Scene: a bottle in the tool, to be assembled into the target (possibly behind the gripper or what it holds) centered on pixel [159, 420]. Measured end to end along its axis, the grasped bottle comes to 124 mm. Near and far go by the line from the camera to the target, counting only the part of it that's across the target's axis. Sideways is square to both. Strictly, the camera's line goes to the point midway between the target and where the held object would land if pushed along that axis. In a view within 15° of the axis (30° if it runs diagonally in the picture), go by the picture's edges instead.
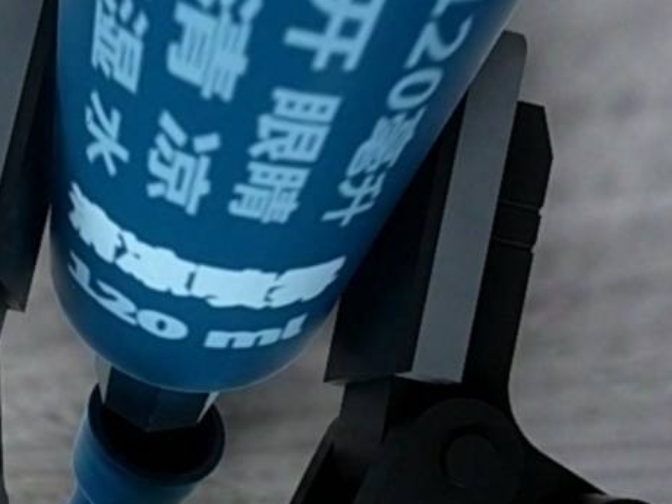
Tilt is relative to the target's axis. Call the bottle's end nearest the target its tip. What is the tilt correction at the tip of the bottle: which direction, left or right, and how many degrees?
Left, 7°
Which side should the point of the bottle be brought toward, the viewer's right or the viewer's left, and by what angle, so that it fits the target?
The viewer's left, 7°
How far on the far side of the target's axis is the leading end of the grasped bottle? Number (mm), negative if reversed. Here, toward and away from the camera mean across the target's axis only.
-2.4
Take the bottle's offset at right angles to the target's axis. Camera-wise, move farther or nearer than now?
Farther
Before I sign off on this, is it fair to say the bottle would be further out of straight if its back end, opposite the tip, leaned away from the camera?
No
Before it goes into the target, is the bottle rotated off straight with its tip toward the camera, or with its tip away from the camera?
It's rotated with its tip away from the camera.
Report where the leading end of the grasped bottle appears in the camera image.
(157, 377)
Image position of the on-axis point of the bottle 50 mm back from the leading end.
(232, 128)
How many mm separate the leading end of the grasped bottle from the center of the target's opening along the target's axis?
12.6 mm
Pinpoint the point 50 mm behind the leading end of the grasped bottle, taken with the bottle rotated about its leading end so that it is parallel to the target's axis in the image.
(298, 120)
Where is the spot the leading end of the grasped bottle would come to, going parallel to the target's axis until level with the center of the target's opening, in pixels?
(135, 417)
